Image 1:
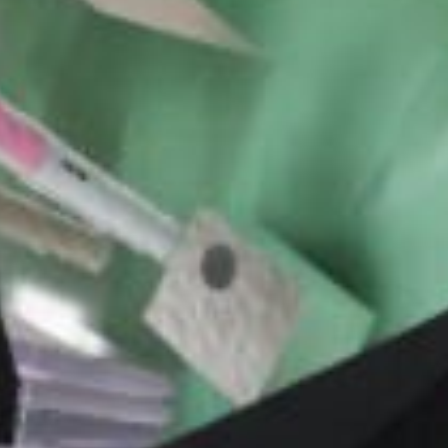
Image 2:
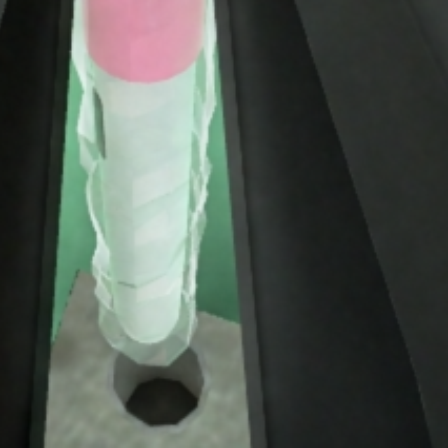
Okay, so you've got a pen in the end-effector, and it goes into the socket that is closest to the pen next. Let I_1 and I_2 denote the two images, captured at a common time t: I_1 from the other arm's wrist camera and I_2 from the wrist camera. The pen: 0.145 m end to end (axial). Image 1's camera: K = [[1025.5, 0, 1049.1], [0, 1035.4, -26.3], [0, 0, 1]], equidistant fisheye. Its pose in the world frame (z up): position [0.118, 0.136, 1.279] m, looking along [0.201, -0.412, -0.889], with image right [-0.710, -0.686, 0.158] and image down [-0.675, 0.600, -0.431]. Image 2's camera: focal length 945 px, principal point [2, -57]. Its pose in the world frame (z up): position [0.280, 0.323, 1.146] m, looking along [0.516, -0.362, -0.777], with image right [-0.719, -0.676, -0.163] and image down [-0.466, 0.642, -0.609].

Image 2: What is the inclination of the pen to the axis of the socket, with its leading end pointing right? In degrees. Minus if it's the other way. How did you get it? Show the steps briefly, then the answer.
Leading end at [147, 319]
50 mm back along its center line: [145, 171]
If it were straight, that would be at [130, 204]
The difference has a component of 17.7 px right
At about 7.66 px/mm, that's 17.7 / 7.66 = 2.3 mm
Its rear end leans asin(2.3 / 50) = 3° that way, so its leading end points left
Final answer: -3

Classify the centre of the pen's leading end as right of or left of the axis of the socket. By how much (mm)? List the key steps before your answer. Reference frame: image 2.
Leading end at [147, 319], socket at [157, 377]
Gap along the axis ≈ 31.9 mm
Pushed straight in, it lands at [154, 367]
Its miss has a component of 2.3 px left
Scale that way ≈ 5.12 px/mm
Offset = 2.3 / 5.12 = 0.4 mm
Final answer: left, 0.4 mm

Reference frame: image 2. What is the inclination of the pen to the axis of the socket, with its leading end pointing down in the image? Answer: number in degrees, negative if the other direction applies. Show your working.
Leading end at [147, 319]
50 mm back along its center line: [145, 171]
If it were straight, that would be at [130, 204]
The difference has a component of 32.1 px up in the image
At about 7.23 px/mm, that's 32.1 / 7.23 = 4.4 mm
Its rear end leans asin(4.4 / 50) = 5° that way, so its leading end points down in the image
Final answer: 5

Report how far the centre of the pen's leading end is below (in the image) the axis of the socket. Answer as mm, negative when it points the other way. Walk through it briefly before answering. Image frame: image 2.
Leading end at [147, 319], socket at [157, 377]
Gap along the axis ≈ 31.9 mm
Pushed straight in, it lands at [154, 367]
Its miss has a component of 9.7 px up in the image
Scale that way ≈ 5.45 px/mm
Offset = 9.7 / 5.45 = 1.8 mm
Final answer: -1.8
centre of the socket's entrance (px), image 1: [218, 267]
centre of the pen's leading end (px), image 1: [169, 242]
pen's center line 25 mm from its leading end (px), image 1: [130, 218]
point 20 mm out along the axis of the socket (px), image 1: [188, 255]
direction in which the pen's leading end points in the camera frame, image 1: [-0.20, 0.50, 0.84]
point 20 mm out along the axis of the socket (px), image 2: [153, 349]
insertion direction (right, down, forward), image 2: [0.16, 0.61, 0.78]
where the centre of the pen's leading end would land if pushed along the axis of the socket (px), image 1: [218, 262]
